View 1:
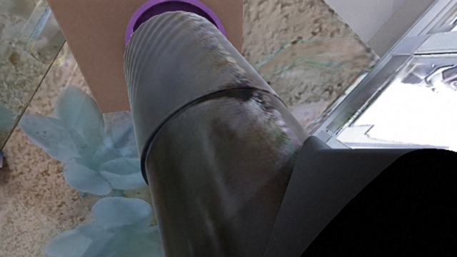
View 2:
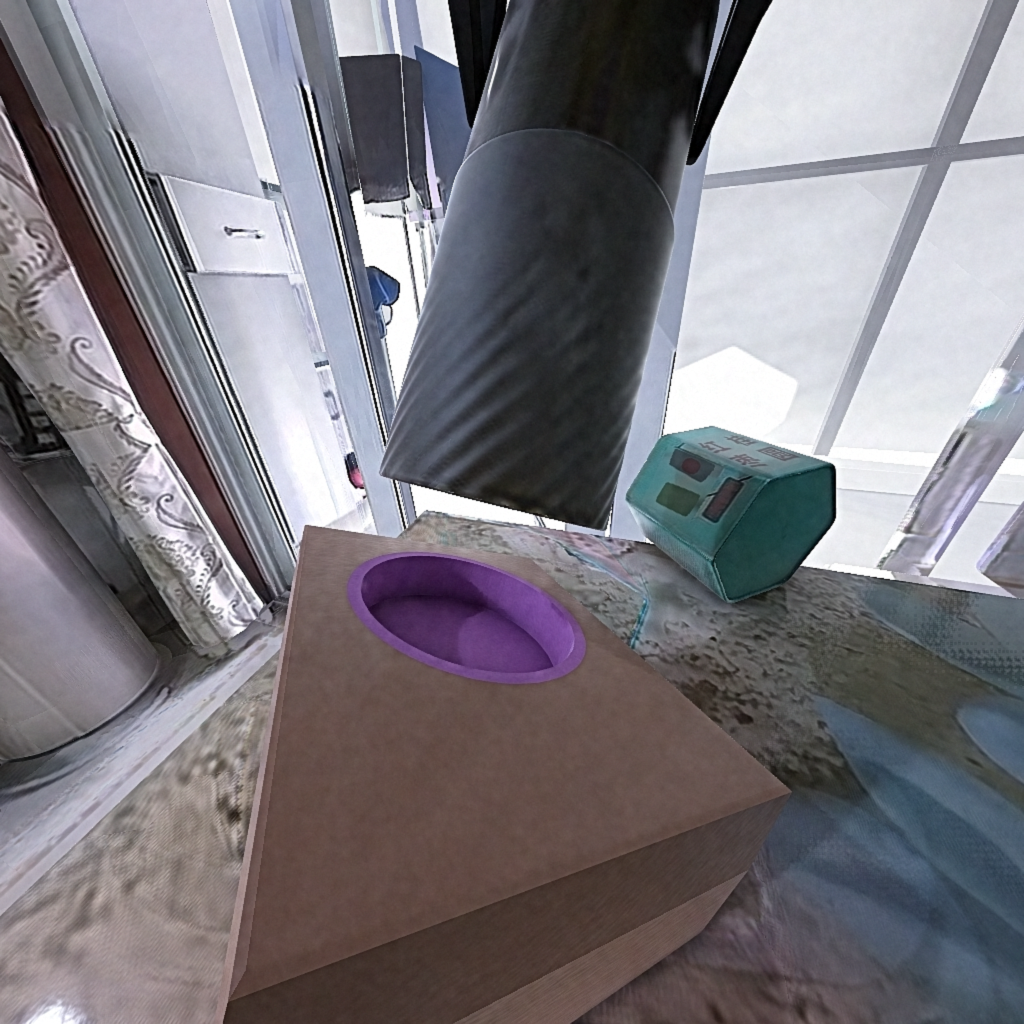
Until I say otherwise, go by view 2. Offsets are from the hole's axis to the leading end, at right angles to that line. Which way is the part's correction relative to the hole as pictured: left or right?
Right

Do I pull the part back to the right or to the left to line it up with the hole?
right

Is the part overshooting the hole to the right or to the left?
left

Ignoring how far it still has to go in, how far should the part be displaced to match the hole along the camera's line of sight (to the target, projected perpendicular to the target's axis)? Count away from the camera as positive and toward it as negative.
+1.9 mm

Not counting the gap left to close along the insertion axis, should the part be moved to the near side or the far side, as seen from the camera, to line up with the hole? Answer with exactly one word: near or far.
far

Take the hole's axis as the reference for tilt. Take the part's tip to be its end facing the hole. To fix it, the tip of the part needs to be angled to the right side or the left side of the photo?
It needs to be angled to the left side.

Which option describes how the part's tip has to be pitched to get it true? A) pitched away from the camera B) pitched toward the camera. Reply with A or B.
A

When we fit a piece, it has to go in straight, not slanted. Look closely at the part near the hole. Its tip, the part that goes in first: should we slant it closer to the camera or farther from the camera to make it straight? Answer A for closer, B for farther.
B

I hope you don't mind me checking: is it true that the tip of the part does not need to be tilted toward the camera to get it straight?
Yes
